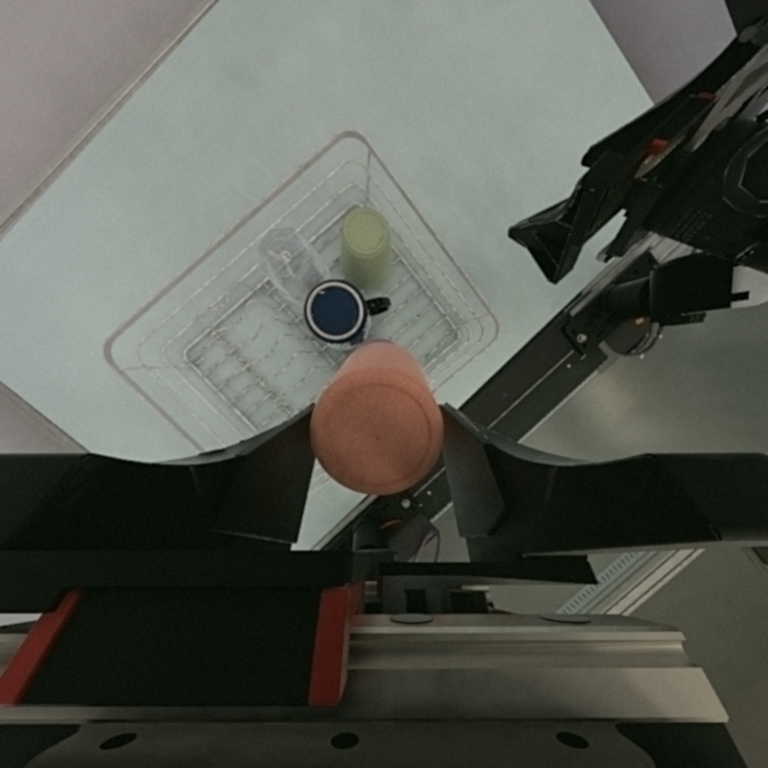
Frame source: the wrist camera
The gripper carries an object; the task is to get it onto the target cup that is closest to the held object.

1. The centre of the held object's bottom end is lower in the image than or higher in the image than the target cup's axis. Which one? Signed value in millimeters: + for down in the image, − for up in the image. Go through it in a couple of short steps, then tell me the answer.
Leading end at [381, 384], target cup at [381, 366]
Gap along the axis ≈ 23.9 mm
Pushed straight on, it lands at [380, 382]
Its miss has a component of 15.5 px down in the image
Scale that way ≈ 0.88 px/mm
Offset = 15.5 / 0.88 = 17.6 mm
Answer: 17.6
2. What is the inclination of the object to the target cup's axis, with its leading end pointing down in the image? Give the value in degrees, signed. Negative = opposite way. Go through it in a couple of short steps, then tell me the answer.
Leading end at [381, 384]
50 mm back along its center line: [380, 396]
If it were straight, that would be at [384, 391]
The difference has a component of 4.6 px down in the image
At about 1.21 px/mm, that's 4.6 / 1.21 = 3.8 mm
Its tail end leans asin(3.8 / 50) = 4° that way, so its leading end points up in the image
Answer: -4
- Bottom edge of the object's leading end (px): [381, 424]
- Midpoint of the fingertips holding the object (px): [378, 399]
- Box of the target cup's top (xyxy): [355, 340, 407, 392]
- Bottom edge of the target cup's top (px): [382, 392]
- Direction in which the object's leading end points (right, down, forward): [0.01, -0.19, 0.98]
